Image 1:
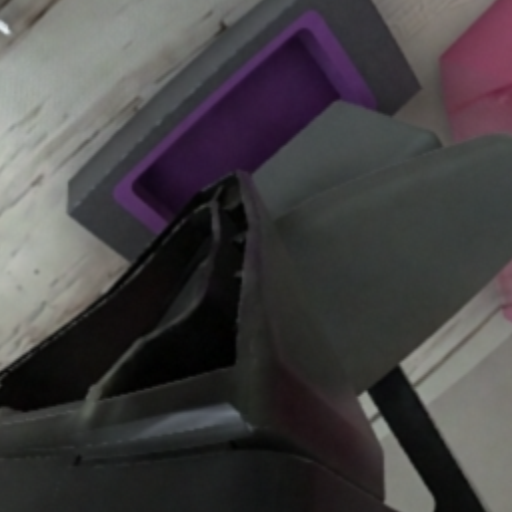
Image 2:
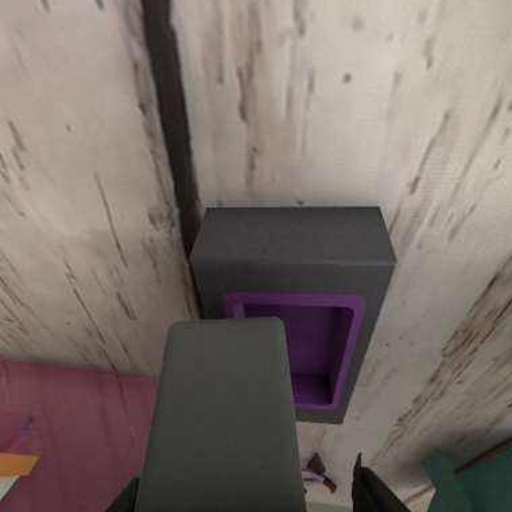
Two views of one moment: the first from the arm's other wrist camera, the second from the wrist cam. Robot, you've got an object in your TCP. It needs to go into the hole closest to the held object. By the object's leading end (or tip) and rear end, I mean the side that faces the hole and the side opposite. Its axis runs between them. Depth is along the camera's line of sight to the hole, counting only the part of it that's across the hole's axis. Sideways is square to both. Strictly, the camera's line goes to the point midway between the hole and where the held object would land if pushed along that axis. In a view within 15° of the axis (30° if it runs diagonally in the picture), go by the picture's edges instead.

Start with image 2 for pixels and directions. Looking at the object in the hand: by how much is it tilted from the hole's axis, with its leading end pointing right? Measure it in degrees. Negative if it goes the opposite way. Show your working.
Leading end at x=234, y=370
30 mm back along its center line: x=233, y=461
If it were straight, that would be at x=221, y=460
The difference has a component of 12.4 px right
At about 3.21 px/mm, that's 12.4 / 3.21 = 3.9 mm
Its rear end leans asin(3.9 / 30) = 7° that way, so its leading end points left
Answer: -7
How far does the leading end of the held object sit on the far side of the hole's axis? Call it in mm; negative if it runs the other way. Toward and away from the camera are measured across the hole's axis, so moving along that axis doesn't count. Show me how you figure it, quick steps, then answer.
Image 2: leading end at x=234, y=370, hole at x=290, y=363
Image 1: leading end at x=287, y=204, hole at x=253, y=145
Let g be the gap along the axis, d the offset away from image 2's camera, and s the offset to the right in image 2
s ≈ -21.4 mm
In image 2 it looks 3.5 mm out along the axis: 0.88 g + 0.48 d + 0.04 s = 3.5
In image 1 it looks 6.3 mm across the axis (down is positive): -0.99 d - 0.15 s = 6.3
Solving: g = 6.7 mm, d = -3.1 mm
Answer: -3.1
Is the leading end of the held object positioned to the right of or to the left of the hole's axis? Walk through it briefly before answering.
Leading end at x=234, y=370, hole at x=290, y=363
Gap along the axis ≈ 6.7 mm
Pushed straight in, it lands at x=236, y=354
Its miss has a component of 54.5 px left
Scale that way ≈ 2.55 px/mm
Offset = 54.5 / 2.55 = 21.4 mm
Answer: Left
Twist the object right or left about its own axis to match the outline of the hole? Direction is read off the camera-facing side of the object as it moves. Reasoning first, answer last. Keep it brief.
Across its leading end, its midline runs from x=189, y=372 to x=279, y=368
Matched to the hole, that would run from x=189, y=373 to x=279, y=367
So it's rolled about 2° right
Answer: Left
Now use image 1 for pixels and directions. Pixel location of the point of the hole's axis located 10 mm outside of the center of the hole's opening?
x=265, y=156
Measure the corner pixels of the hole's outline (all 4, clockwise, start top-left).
x=126, y=187, x=305, y=23, x=365, y=110, x=208, y=256
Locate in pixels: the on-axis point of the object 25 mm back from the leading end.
x=317, y=235
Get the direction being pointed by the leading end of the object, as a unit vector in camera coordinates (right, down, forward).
[-0.31, -0.32, 0.90]
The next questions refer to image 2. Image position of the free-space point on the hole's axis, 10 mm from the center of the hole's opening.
x=290, y=388
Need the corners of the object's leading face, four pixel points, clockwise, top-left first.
x=168, y=318, x=281, y=312, x=278, y=405, x=203, y=408
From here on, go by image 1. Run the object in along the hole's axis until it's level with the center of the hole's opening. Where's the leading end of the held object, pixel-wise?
x=280, y=196
